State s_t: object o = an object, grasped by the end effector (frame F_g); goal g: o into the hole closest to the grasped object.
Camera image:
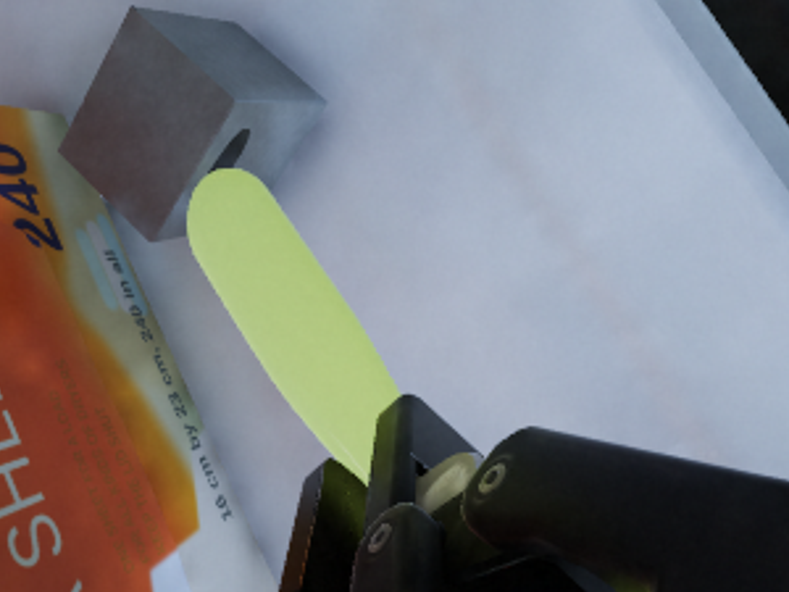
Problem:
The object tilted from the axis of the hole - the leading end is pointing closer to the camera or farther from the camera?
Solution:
Farther
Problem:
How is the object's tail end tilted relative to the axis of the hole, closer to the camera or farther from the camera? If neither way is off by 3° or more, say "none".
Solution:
Closer
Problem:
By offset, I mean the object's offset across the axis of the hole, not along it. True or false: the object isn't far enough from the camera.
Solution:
True
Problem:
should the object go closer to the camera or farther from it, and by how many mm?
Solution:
farther from the camera, 7 mm
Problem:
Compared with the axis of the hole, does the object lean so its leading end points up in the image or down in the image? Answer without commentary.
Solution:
Up
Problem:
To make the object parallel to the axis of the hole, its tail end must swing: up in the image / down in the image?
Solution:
Up
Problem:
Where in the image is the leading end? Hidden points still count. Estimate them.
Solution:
(203, 181)
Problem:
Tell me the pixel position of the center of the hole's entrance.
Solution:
(218, 173)
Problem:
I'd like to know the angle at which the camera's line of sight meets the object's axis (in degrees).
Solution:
61°
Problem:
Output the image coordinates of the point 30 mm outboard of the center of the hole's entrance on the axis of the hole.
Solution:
(319, 266)
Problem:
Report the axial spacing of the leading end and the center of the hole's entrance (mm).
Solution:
2 mm
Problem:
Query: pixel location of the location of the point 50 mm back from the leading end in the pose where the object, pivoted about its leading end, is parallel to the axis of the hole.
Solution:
(381, 348)
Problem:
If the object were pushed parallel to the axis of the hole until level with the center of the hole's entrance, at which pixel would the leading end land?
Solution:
(197, 175)
